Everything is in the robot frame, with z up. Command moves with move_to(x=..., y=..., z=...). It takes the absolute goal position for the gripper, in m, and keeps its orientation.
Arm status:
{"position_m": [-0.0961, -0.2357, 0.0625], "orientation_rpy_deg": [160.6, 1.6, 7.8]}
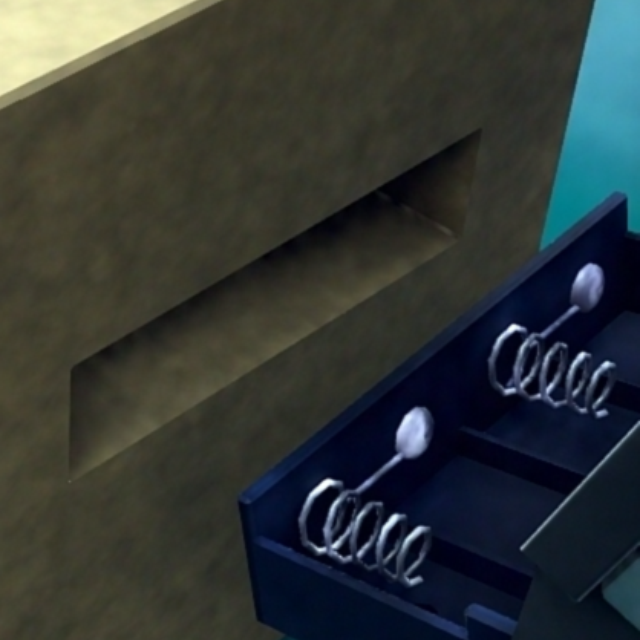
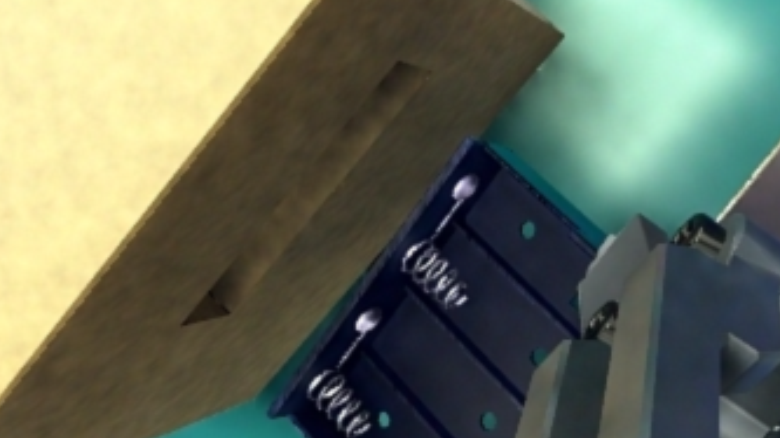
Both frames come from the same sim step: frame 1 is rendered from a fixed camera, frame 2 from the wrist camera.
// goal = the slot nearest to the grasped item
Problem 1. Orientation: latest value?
[160.6, 1.6, 7.8]
